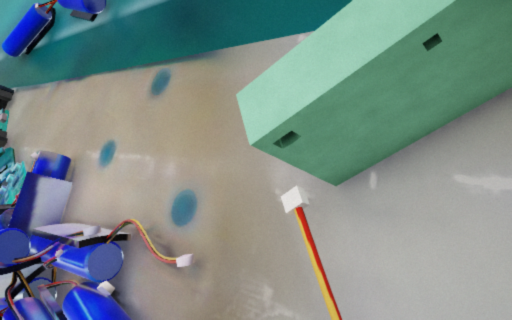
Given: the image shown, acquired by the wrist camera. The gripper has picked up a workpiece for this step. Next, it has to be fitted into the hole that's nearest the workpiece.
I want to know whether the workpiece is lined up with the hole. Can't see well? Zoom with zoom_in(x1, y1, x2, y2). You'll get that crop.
zoom_in(170, 60, 430, 320)
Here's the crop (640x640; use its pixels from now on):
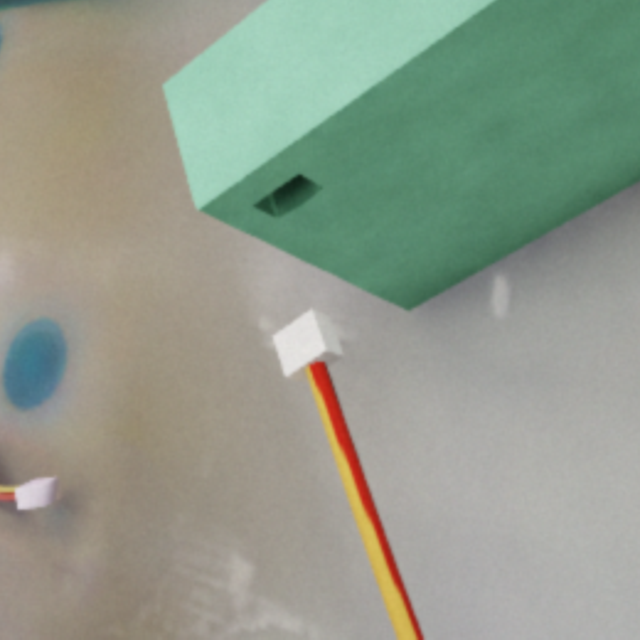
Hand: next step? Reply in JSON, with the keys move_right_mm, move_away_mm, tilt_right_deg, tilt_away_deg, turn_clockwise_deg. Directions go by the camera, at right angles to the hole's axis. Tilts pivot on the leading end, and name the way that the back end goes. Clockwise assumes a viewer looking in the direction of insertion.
{"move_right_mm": 2.8, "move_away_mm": -6.4, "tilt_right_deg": 2, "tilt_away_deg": 7, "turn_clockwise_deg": 3}
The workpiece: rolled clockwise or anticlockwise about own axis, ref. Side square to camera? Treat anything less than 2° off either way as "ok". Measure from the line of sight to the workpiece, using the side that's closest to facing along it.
Anticlockwise
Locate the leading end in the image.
[302, 325]
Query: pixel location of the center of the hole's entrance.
[289, 197]
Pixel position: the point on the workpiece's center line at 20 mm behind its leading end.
[351, 501]
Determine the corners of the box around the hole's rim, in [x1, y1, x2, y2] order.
[253, 175, 321, 217]
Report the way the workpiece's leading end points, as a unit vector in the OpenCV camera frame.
[-0.17, -0.76, 0.63]
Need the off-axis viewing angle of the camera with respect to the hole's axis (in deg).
57°
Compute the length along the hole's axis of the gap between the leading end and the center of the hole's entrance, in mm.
11.7 mm
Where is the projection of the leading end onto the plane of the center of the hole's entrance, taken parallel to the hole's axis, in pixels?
[274, 235]
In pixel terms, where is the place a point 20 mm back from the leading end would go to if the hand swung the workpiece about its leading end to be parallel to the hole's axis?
[360, 508]
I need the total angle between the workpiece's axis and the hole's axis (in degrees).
7°
